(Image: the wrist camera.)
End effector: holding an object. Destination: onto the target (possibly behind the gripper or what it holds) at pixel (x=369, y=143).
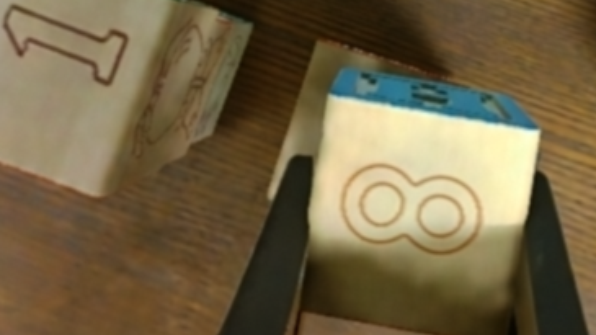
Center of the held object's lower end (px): x=412, y=166
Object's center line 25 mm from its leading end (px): x=416, y=210
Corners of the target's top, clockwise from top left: x=318, y=37, x=472, y=86, x=422, y=254, x=264, y=201
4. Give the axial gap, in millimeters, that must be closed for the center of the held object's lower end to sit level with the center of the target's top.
Can't tell exactly from nearly end-on: about 0 to 8 mm. A side view would settle it.
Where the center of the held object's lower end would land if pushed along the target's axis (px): x=411, y=164
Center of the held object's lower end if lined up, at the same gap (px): x=369, y=145
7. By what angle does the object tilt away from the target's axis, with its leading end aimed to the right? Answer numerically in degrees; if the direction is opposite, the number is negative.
1
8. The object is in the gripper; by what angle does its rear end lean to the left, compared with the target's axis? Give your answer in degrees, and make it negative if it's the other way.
1
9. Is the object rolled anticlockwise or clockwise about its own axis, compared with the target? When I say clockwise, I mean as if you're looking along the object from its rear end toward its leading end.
Anticlockwise
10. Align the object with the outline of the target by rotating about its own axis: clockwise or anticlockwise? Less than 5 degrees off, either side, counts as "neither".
Clockwise
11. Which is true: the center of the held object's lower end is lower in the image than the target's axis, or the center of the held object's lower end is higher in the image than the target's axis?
Lower
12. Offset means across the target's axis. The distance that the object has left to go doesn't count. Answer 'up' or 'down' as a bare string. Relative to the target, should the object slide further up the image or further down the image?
up
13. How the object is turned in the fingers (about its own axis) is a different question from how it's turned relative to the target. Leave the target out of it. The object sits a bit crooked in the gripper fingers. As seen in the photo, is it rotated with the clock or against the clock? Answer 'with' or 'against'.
with
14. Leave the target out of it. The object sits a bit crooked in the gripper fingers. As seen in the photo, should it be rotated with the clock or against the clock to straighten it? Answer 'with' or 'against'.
against
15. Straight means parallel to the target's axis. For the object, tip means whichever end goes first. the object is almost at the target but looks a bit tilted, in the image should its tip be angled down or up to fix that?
its tip should be angled down.
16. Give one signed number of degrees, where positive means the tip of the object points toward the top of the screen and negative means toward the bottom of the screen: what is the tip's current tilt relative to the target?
6
